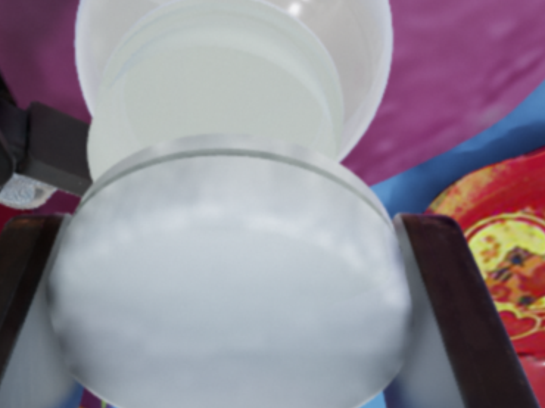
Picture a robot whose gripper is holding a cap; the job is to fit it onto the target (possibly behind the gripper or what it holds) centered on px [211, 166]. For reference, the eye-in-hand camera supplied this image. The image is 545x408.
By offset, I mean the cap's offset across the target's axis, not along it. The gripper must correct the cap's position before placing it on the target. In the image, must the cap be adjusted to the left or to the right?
To the left
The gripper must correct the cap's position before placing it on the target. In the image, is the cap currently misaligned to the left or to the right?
To the right
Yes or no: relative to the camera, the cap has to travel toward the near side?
Yes
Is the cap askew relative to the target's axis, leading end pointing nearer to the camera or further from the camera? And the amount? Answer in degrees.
nearer, 7°
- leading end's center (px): (231, 266)
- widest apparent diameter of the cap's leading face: 329 px
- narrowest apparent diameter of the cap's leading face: 227 px
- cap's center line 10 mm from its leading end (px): (227, 335)
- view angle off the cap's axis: 48°
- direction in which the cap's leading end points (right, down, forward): [0.05, -0.63, 0.78]
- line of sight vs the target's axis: 31°
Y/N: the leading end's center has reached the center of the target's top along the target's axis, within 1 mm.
no
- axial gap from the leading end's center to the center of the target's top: 15.8 mm
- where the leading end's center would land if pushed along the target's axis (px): (237, 195)
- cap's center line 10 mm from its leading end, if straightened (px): (226, 327)
